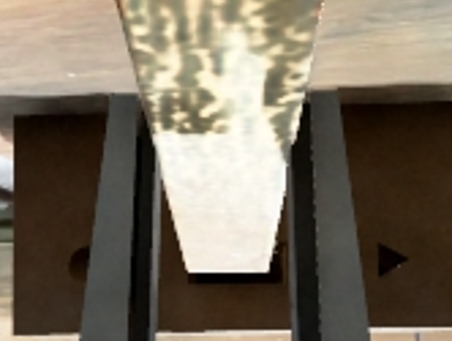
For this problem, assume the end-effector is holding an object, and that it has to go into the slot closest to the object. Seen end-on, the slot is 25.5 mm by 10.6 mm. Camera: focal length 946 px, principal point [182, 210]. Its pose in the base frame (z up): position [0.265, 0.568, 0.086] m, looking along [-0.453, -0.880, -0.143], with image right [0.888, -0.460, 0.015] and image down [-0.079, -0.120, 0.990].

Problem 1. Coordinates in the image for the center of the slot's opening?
[236, 262]
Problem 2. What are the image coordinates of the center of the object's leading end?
[227, 262]
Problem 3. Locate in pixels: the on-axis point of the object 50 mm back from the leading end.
[226, 216]
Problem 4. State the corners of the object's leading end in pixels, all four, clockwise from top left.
[187, 251], [267, 251], [268, 273], [187, 272]
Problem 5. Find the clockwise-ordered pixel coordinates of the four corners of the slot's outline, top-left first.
[187, 243], [285, 241], [287, 282], [187, 284]
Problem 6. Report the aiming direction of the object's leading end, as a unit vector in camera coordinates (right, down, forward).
[0.05, 0.24, 0.97]
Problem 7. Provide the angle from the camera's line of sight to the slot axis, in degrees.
5°
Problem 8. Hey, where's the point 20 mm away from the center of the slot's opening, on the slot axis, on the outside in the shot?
[235, 255]
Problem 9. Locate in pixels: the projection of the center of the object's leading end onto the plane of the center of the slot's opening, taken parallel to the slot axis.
[227, 263]
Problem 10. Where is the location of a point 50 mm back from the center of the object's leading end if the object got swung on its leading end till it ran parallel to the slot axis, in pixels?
[221, 240]
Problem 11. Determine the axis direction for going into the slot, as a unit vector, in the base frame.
[-0.39, -0.92, 0.00]
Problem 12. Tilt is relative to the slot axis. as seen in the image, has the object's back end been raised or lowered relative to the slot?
it's been raised.
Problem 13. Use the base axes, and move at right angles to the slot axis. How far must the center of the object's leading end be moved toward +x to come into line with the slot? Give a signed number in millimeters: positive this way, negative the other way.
2
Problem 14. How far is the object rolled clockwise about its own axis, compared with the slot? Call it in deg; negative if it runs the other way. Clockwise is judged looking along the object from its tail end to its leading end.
1
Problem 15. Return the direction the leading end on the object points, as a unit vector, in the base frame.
[-0.41, -0.91, 0.10]
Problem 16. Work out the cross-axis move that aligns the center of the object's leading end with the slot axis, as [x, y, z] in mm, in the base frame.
[2.1, -0.9, -0.1]
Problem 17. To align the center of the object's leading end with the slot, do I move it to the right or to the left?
right
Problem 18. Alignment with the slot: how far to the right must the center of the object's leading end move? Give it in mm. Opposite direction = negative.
2
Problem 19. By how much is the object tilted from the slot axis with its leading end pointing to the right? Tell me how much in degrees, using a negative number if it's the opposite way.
-1
